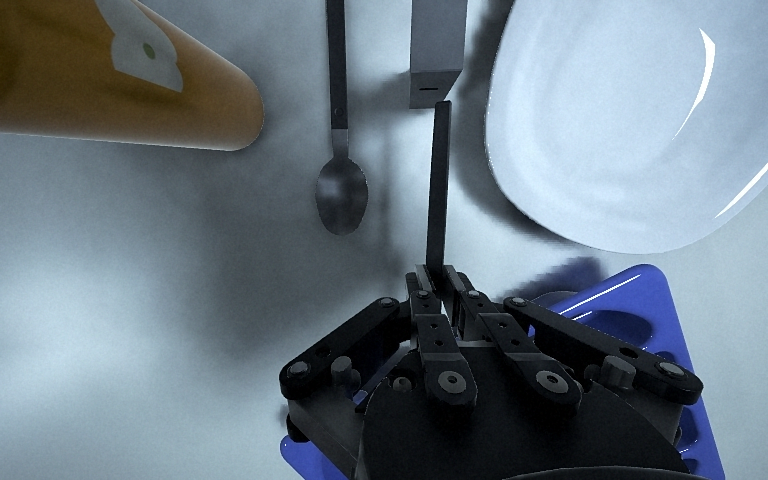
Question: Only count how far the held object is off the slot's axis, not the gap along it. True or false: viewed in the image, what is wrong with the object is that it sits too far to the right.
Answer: True
